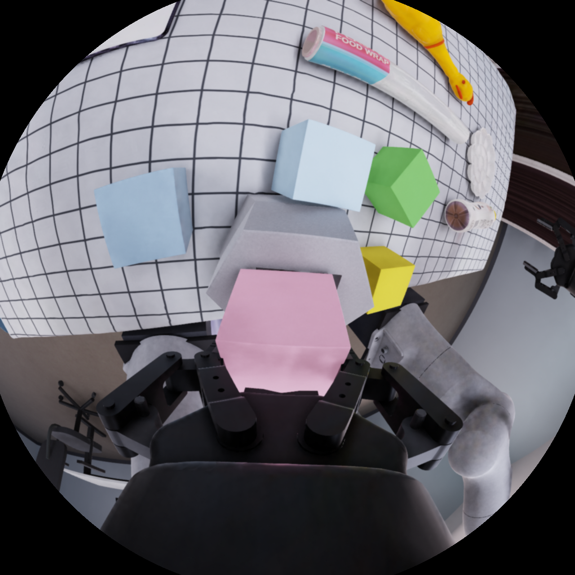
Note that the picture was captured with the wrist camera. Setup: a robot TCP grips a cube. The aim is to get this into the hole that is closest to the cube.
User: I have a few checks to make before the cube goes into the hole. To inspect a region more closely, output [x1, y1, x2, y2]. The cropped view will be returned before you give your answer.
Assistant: [170, 230, 400, 460]
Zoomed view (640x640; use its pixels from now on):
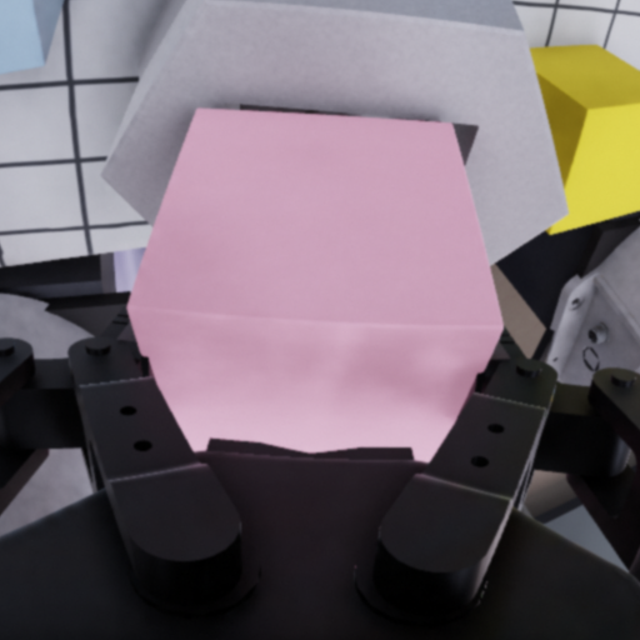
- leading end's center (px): (318, 211)
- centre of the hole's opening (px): (340, 198)
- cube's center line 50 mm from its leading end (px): (312, 347)
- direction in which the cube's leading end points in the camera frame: [0.02, -0.60, 0.80]
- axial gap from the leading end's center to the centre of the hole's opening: 10 mm
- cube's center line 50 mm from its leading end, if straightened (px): (309, 363)
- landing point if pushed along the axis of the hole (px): (320, 187)
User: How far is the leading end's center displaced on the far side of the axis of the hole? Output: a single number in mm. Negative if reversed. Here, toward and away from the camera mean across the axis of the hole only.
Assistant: -5
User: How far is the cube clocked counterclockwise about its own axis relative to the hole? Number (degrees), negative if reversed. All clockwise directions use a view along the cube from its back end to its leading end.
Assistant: 2
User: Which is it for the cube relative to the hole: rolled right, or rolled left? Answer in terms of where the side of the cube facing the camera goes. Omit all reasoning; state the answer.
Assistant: left
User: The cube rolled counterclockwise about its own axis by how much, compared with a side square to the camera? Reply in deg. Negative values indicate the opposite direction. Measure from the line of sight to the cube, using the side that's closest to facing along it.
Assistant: -1
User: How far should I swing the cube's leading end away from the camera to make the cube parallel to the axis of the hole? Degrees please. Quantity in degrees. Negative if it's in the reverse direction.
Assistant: -9
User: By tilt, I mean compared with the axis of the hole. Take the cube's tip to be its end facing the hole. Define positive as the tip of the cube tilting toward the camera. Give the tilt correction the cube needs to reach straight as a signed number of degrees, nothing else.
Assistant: 9
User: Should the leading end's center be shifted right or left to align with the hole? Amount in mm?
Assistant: right, 7 mm
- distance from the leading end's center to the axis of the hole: 8 mm
